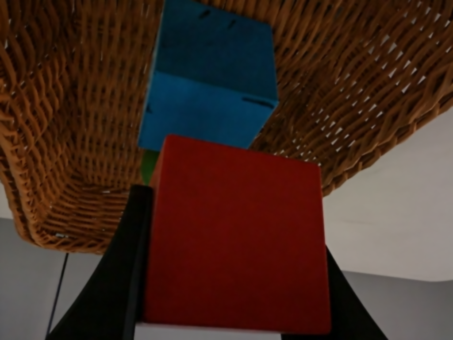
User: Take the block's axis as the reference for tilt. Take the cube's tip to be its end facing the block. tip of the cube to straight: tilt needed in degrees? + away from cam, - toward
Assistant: +7°
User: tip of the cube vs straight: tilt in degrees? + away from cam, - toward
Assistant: -7°
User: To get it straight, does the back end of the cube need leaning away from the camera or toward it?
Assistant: Toward the camera
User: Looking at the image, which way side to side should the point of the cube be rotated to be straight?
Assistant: Left
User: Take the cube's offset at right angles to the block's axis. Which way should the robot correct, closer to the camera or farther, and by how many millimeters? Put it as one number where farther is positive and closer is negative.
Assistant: +13 mm
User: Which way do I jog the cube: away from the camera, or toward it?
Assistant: away
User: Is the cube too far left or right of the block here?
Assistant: right
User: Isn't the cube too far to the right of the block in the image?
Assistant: Yes
